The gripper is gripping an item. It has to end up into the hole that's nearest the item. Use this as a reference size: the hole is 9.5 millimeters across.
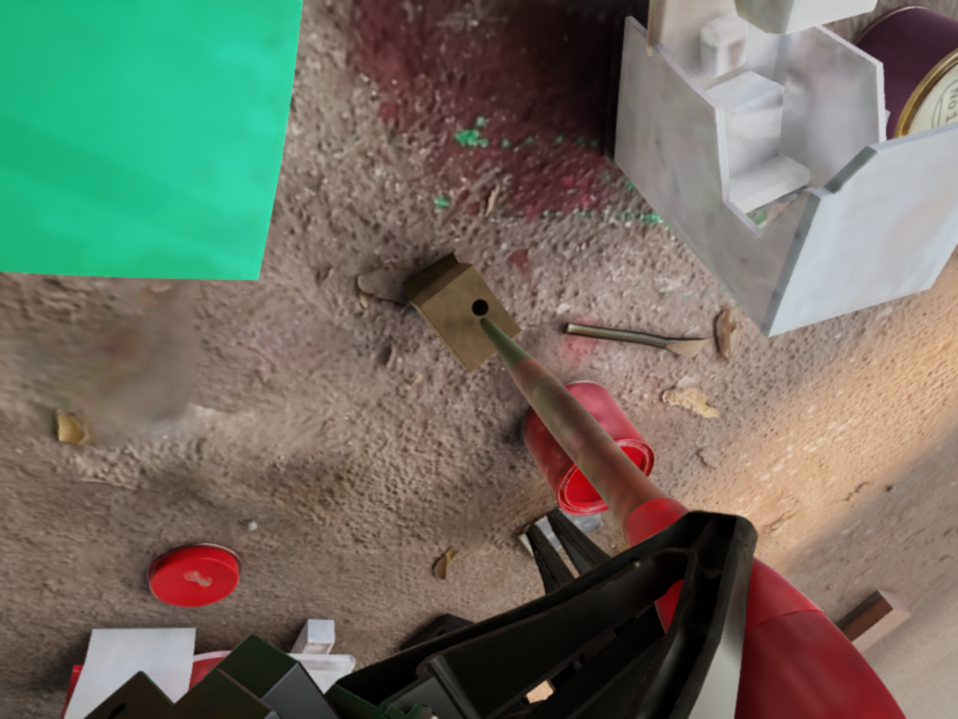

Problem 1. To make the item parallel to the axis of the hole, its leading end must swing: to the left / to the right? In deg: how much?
Left, 4°
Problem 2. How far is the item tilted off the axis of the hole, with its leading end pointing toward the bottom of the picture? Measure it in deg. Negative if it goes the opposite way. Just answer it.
-5
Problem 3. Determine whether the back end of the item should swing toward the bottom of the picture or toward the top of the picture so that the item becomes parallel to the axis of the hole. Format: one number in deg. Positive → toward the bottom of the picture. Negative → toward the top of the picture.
-5
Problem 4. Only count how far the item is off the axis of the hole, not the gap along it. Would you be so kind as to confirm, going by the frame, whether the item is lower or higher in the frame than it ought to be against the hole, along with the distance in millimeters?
Lower, 6.6 mm
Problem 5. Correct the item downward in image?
No
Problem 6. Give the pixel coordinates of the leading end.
[482, 320]
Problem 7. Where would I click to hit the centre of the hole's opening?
[480, 307]
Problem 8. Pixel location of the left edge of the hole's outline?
[471, 307]
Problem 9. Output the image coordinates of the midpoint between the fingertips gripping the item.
[732, 545]
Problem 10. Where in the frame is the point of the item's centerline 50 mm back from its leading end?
[498, 339]
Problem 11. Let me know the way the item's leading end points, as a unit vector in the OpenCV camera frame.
[-0.15, -0.24, 0.96]
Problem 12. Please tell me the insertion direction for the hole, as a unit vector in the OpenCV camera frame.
[-0.23, -0.16, 0.96]
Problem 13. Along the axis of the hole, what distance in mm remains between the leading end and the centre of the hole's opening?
Can't tell exactly when looking along the axis: probably 0 to 24 mm. A look from the side would settle it.
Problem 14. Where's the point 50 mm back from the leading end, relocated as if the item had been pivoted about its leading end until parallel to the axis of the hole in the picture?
[506, 331]
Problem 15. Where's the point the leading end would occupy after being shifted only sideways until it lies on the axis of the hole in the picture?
[482, 308]
